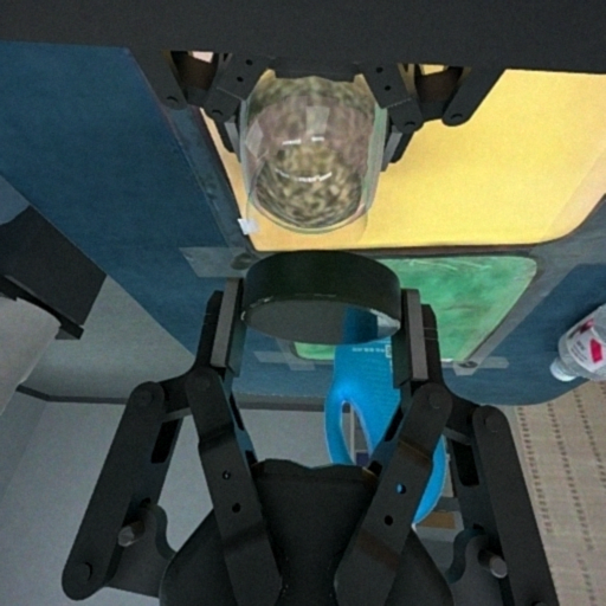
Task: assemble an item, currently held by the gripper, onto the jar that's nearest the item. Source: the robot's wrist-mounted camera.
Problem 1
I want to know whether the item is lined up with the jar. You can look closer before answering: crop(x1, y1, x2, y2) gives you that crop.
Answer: crop(210, 170, 440, 400)
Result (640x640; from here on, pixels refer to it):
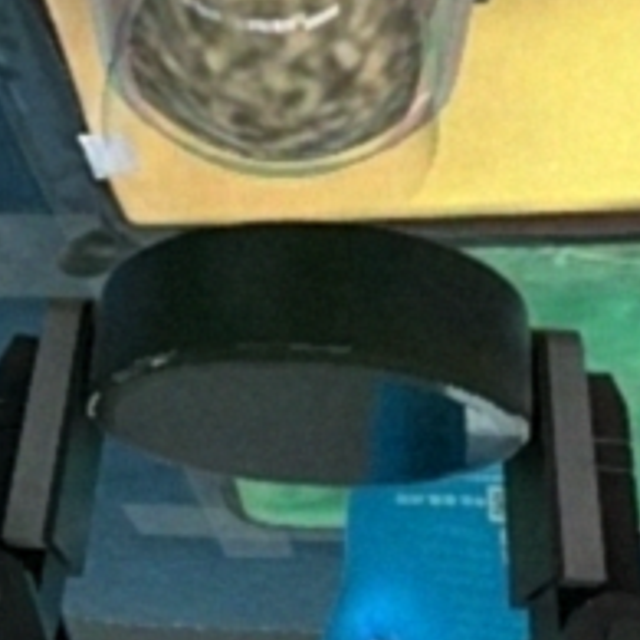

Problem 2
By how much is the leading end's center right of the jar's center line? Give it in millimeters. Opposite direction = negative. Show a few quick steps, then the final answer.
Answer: Leading end at (311, 323), jar at (271, 100)
Gap along the axis ≈ 48.9 mm
Pushed straight on, it lands at (322, 100)
Its miss has a component of 51.0 px right
Scale that way ≈ 5.46 px/mm
Offset = 51.0 / 5.46 = 9.3 mm
=> 9.3

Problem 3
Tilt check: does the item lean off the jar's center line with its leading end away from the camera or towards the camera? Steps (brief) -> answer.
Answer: If it were straight, the item would be seen about 56° from end-on
It's seen about 66° from end-on
Its back end leans 66 - 56 = 10° away from the camera, so its leading end points towards the camera
=> Towards
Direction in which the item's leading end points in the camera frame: [0.07, -0.93, 0.35]
